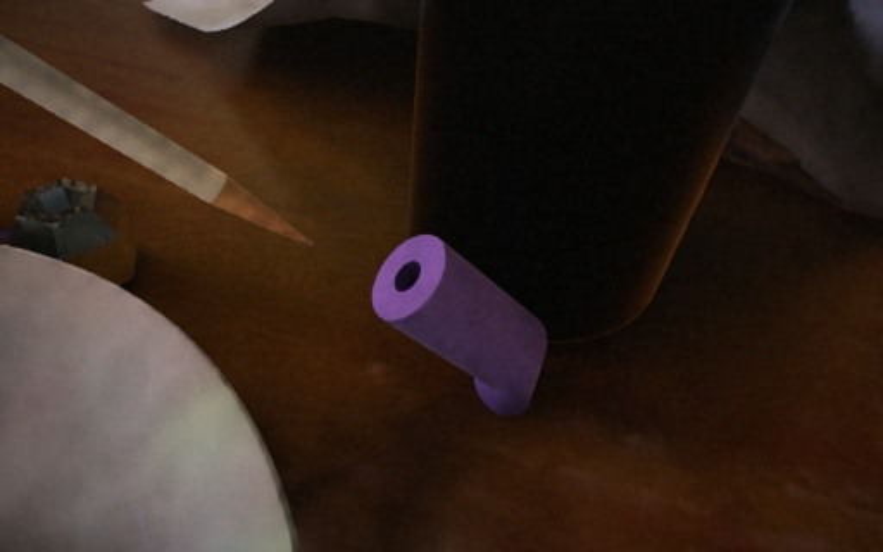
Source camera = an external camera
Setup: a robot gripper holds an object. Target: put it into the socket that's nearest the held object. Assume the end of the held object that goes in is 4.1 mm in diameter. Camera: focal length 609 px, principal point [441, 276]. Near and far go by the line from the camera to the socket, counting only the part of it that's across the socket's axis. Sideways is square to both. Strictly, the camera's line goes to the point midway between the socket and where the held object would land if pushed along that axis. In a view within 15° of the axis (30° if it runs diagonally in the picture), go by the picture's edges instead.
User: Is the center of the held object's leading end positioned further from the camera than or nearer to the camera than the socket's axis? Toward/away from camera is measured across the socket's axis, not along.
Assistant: Further
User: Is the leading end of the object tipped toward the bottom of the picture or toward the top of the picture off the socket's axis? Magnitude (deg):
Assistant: Up, 2.6°
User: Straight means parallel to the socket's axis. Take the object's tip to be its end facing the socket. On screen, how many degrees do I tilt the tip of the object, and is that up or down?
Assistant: 2.6°, down
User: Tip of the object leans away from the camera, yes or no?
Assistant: No
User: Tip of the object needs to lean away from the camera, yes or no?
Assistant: Yes
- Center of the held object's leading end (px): [313, 246]
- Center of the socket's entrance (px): [407, 276]
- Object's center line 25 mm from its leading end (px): [194, 175]
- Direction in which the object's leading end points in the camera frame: [0.68, 0.45, 0.58]
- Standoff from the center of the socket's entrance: 1.96 cm
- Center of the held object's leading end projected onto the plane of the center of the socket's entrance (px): [383, 293]
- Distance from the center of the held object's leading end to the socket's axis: 0.68 cm
